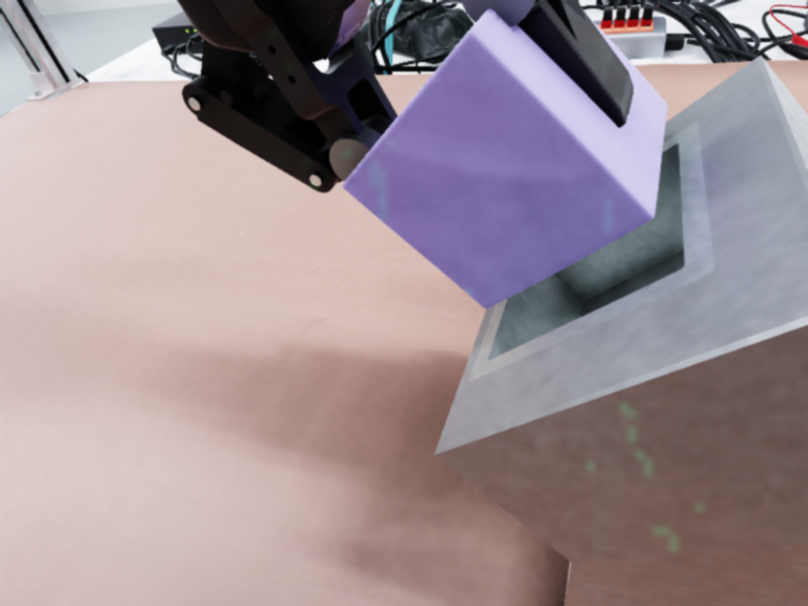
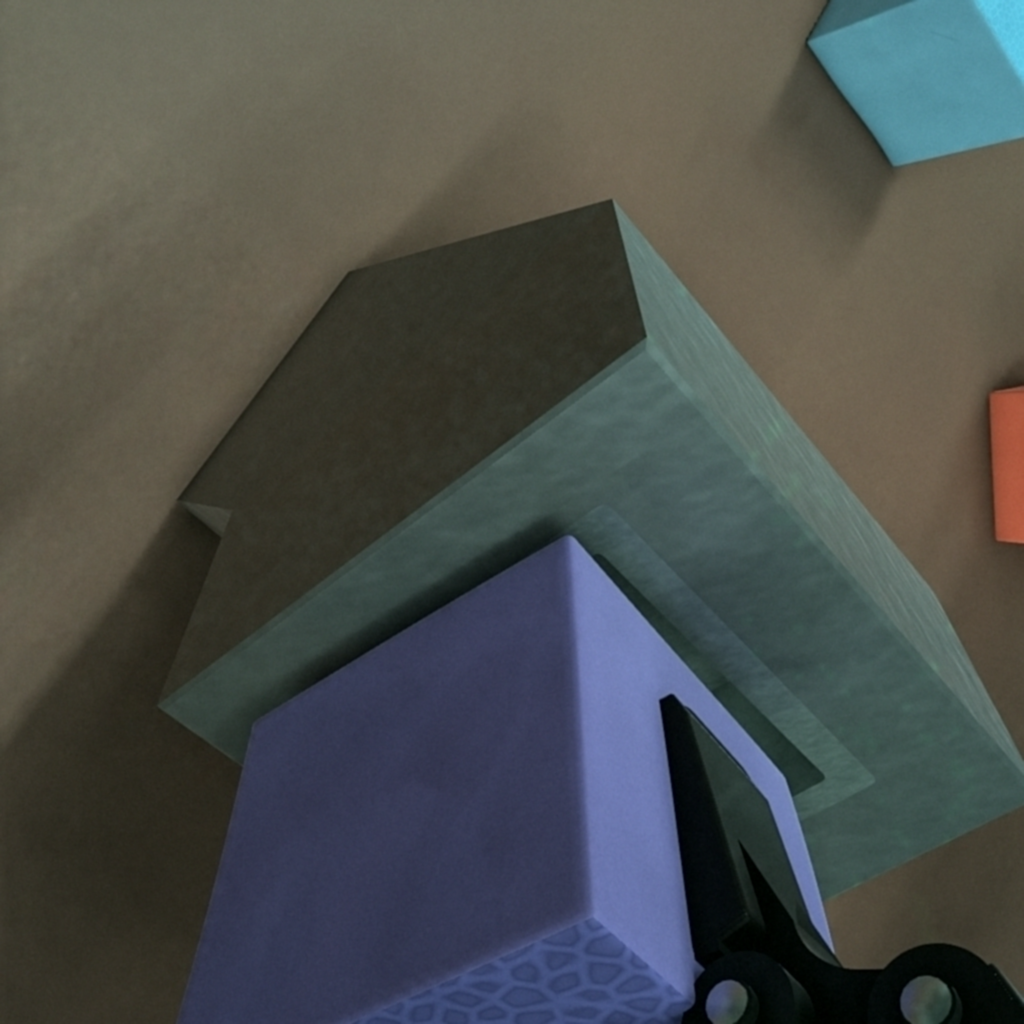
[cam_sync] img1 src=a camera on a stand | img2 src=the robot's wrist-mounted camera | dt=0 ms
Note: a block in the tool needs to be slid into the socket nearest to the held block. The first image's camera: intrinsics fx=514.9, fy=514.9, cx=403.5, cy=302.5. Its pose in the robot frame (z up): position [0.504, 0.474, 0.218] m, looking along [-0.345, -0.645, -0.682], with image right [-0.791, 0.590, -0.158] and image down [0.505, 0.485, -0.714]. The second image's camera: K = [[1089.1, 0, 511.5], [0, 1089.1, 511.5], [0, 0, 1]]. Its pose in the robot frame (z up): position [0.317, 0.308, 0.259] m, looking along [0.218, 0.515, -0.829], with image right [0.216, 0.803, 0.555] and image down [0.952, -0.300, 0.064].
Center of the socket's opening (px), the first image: (582, 253)
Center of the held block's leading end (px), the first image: (575, 211)
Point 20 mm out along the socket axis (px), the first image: (537, 208)
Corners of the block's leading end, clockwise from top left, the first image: (527, 207), (669, 104), (656, 218), (484, 314)
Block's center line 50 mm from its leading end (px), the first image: (460, 97)
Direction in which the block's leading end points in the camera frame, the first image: [0.75, 0.62, 0.23]
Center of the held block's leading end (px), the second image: (524, 749)
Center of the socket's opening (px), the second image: (569, 763)
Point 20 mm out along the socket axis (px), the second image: (575, 860)
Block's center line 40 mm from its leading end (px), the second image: (526, 982)
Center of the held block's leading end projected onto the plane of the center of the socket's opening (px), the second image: (524, 716)
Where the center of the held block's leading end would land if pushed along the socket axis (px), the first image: (590, 226)

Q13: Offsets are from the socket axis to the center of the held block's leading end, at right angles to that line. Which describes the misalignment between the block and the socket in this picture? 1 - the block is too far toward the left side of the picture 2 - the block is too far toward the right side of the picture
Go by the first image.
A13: 2

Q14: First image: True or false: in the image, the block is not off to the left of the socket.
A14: True

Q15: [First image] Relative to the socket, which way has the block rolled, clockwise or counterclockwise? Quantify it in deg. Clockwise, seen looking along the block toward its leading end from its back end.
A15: Clockwise, 4 degrees

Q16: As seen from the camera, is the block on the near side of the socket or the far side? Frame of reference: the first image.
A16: far

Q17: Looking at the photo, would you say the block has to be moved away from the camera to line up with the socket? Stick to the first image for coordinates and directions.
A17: No

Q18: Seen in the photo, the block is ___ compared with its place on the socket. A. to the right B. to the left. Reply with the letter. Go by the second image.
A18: B

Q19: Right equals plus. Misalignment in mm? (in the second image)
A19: -7.2 mm
